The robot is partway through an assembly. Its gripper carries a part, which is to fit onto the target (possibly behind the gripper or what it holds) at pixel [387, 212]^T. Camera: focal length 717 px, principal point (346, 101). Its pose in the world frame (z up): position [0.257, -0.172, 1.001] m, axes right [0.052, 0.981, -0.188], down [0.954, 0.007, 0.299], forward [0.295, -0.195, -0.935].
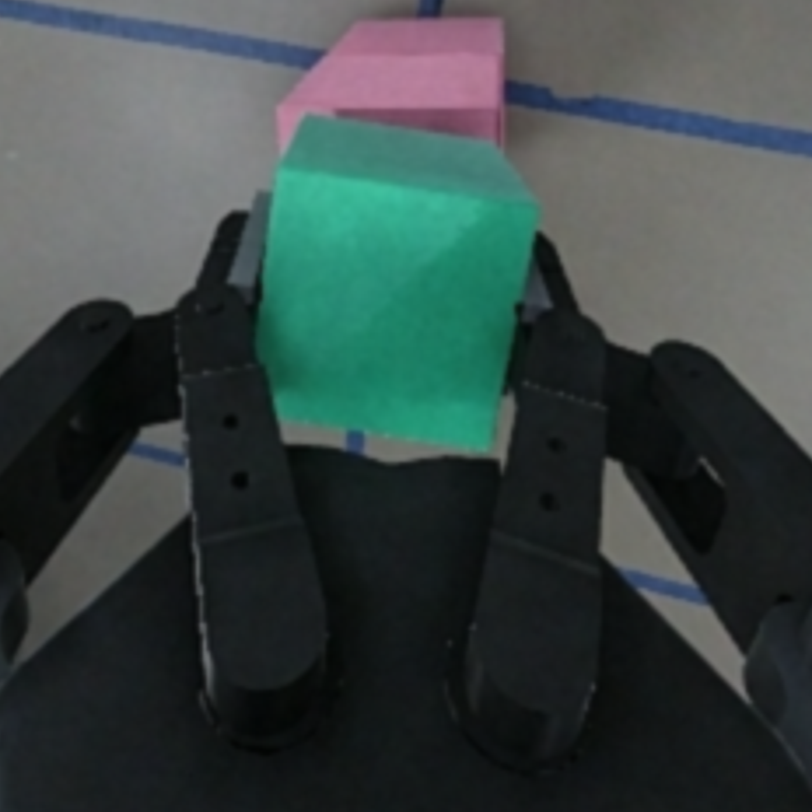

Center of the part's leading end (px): (383, 221)
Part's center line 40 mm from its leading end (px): (386, 292)
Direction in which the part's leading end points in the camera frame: [0.04, -0.18, 0.98]
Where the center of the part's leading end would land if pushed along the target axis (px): (388, 203)
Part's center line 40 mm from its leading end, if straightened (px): (354, 313)
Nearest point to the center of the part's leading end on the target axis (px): (381, 232)

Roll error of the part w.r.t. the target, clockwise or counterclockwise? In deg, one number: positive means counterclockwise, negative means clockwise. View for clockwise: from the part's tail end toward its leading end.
-11

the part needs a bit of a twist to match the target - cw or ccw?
ccw

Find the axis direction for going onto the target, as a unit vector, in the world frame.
[0.00, 0.00, -1.00]

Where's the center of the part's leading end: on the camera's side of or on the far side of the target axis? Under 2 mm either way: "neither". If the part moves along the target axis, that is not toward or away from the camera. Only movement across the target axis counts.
Camera's side

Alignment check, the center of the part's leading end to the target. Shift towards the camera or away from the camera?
Away

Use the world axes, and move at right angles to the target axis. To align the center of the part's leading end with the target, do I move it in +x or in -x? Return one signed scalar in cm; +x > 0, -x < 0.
0.28

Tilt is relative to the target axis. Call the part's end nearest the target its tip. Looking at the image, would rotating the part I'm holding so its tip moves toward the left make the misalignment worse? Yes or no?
Yes

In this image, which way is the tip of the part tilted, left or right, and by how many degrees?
Left, 7 degrees

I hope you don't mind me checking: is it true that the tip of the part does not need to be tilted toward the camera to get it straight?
No

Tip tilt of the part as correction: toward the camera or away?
As correction, the tip should be tilted 9° toward the camera.

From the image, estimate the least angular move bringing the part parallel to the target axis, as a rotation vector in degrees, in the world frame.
[9, 7, 0]
